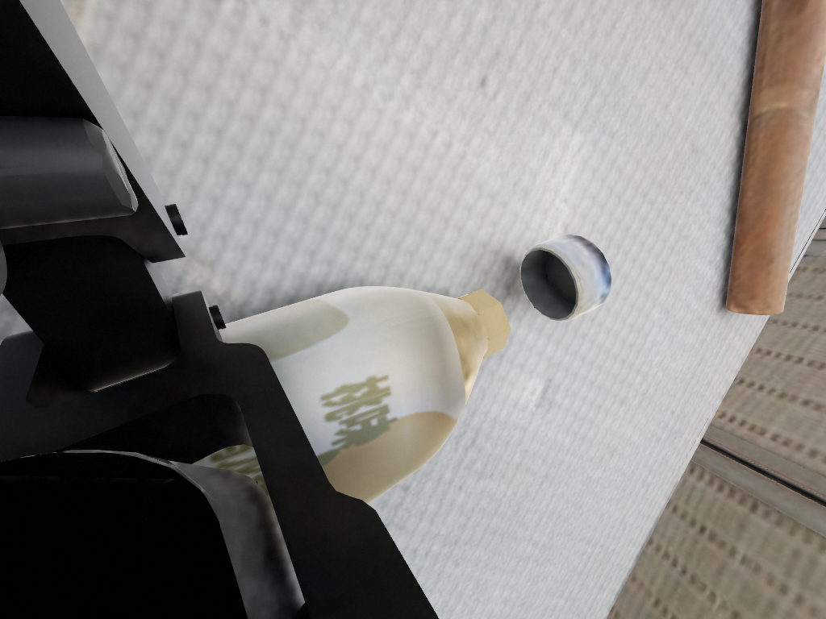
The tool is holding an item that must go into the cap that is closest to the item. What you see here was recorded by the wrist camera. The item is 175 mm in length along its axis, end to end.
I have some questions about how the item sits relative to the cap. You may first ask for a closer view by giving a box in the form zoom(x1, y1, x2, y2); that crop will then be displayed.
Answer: zoom(210, 120, 640, 550)
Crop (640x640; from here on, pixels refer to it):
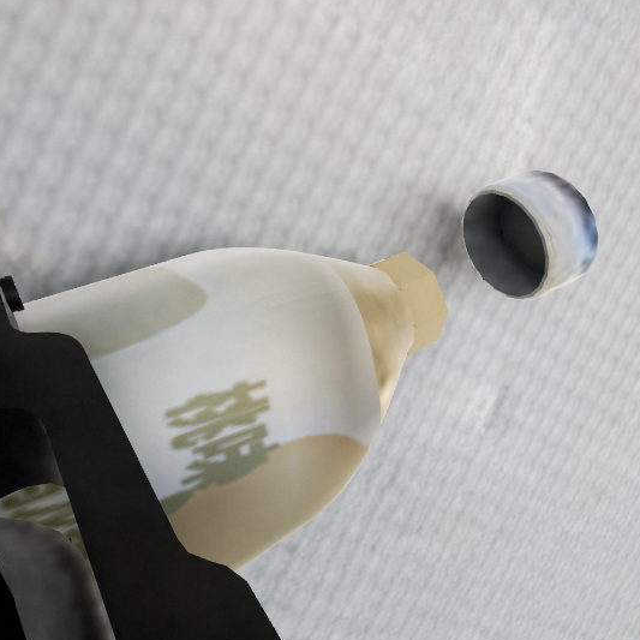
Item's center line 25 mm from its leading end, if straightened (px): (338, 328)
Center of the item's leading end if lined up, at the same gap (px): (425, 277)
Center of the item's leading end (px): (409, 298)
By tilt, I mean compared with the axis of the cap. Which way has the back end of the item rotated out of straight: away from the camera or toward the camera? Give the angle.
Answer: Toward the camera, 15°
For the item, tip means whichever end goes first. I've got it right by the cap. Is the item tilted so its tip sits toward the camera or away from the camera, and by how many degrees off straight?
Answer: Tip away from the camera, 15°
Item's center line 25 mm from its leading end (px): (346, 326)
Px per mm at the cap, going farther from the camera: 2.3
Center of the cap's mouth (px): (500, 246)
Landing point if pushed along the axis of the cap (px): (476, 268)
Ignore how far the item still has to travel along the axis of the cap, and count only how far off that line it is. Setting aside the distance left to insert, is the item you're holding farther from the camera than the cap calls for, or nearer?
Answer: Farther
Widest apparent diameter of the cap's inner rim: 110 px
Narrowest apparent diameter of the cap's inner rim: 72 px
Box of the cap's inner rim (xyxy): [463, 193, 545, 295]
